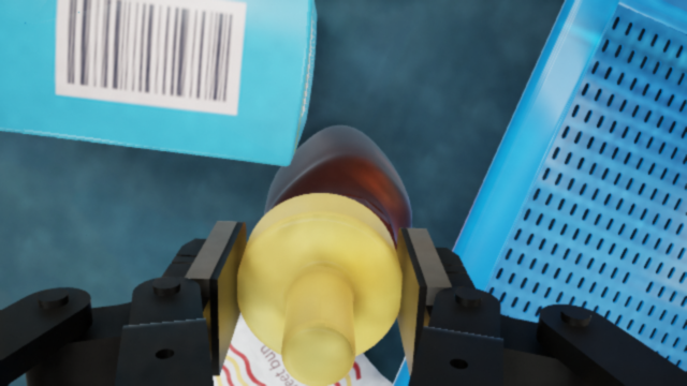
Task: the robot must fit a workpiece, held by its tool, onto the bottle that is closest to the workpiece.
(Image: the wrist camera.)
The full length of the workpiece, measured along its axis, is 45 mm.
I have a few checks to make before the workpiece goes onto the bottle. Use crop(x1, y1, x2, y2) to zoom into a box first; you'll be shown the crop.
crop(170, 76, 480, 386)
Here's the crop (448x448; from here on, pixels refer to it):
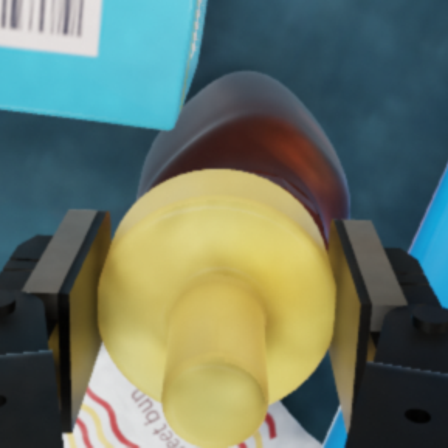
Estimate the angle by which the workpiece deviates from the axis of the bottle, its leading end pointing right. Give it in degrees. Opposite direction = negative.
+1
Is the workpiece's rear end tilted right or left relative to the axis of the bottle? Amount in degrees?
1 deg left
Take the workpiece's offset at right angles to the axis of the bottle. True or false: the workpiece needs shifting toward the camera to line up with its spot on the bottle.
False
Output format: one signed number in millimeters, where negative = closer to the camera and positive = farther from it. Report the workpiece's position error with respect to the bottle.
-4.9
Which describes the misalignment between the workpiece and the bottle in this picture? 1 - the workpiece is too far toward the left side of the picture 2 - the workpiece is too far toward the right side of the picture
1
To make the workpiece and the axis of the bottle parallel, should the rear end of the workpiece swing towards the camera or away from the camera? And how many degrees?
6 deg towards
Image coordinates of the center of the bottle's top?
[249, 261]
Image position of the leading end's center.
[218, 273]
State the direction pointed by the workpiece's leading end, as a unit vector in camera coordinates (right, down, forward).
[-0.03, -0.29, 0.96]
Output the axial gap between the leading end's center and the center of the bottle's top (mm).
21.8
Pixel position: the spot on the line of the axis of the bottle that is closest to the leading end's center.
[253, 296]
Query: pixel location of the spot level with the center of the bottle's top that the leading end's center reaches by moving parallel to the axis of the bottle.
[217, 241]
